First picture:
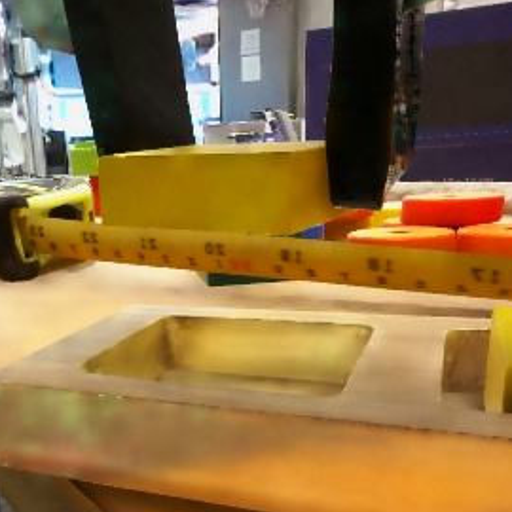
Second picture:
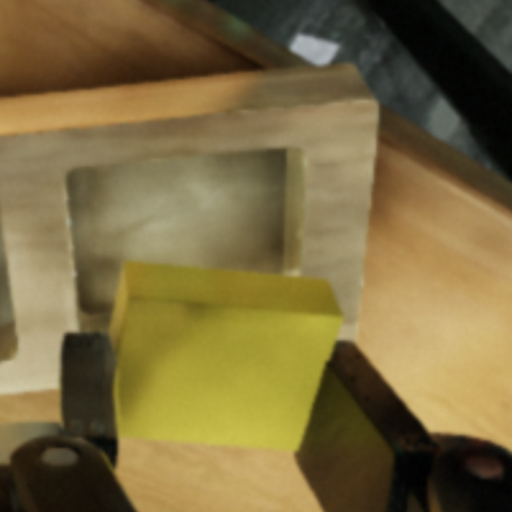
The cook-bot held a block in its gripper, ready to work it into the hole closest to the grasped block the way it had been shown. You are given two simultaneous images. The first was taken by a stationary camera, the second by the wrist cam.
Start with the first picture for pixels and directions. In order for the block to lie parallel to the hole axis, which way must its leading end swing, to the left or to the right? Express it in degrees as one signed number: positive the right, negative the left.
0.8

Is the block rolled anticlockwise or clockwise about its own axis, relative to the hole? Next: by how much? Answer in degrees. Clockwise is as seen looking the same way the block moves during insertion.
11.9° clockwise

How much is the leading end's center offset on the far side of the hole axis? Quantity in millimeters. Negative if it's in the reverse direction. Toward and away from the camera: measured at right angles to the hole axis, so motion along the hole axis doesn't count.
2

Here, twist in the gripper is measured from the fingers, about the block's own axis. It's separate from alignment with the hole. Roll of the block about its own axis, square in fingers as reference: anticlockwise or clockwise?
clockwise

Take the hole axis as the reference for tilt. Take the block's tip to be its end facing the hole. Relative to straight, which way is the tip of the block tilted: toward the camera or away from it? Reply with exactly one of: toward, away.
away
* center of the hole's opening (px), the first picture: x=232, y=348
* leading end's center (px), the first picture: x=231, y=218
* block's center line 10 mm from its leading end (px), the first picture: x=231, y=151
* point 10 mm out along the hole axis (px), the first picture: x=231, y=287
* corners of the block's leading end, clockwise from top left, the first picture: x=100, y=226, x=189, y=204, x=363, y=209, x=292, y=237
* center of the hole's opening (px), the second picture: x=186, y=255
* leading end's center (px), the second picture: x=208, y=338
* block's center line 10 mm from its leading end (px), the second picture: x=217, y=376
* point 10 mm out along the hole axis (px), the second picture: x=195, y=288
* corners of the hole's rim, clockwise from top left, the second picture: x=62, y=168, x=304, y=143, x=296, y=332, x=80, y=353
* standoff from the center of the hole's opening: 21 mm
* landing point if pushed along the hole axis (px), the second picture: x=189, y=265
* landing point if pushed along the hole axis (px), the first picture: x=234, y=344
